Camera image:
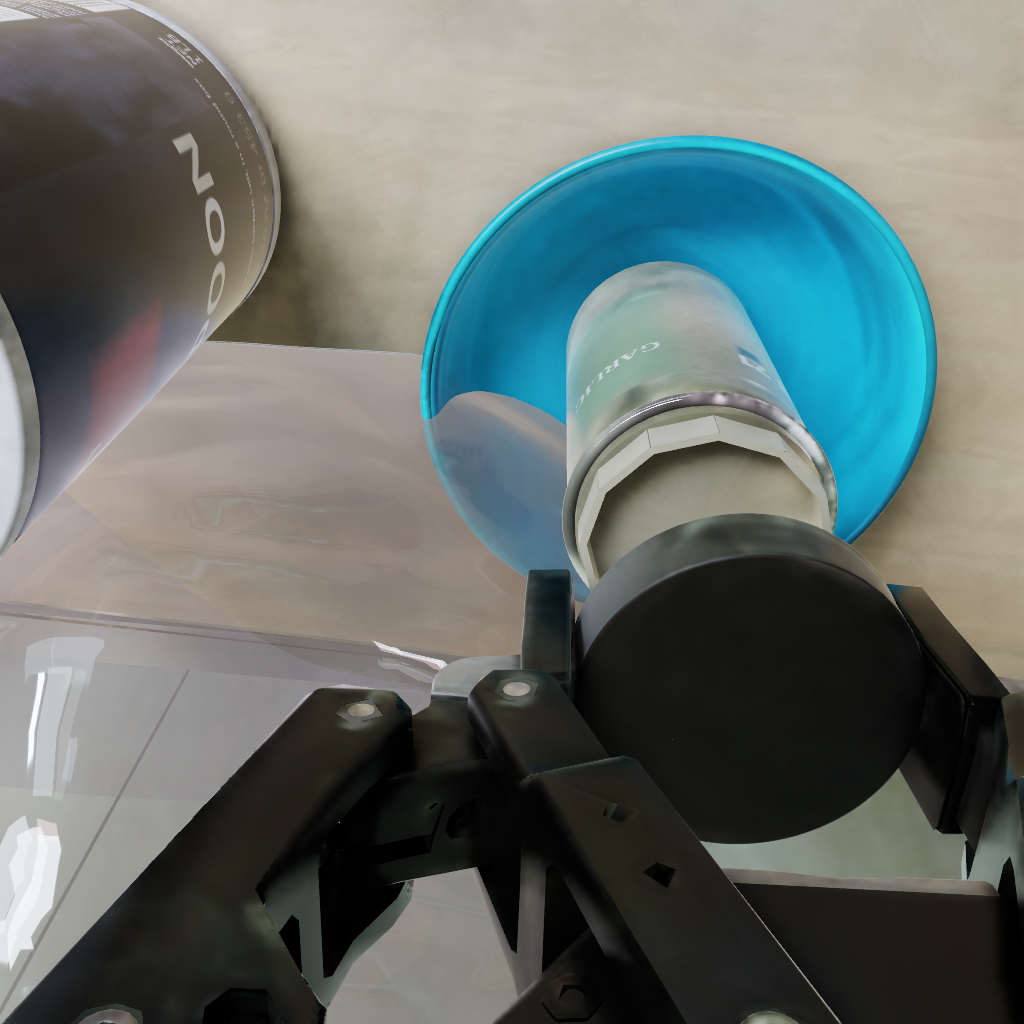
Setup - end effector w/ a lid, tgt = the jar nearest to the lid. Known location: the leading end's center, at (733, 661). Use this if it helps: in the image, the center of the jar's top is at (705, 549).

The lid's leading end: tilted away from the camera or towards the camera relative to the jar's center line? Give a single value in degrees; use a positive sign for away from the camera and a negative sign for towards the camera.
4

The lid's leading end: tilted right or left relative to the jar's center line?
left

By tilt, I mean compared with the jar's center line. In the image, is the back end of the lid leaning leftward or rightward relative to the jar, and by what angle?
Rightward, 2°

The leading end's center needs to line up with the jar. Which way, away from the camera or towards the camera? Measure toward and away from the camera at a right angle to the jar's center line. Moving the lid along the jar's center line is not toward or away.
towards

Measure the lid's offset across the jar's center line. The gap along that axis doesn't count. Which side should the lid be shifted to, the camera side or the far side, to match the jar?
The camera side, 4 mm.
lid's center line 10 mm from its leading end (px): (744, 700)
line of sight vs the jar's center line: 32°
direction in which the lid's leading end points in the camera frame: [0.03, -0.41, 0.91]
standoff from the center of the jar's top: 27 mm
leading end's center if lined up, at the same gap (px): (728, 641)
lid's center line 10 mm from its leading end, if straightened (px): (743, 704)
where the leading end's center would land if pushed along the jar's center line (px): (710, 567)
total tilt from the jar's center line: 4°
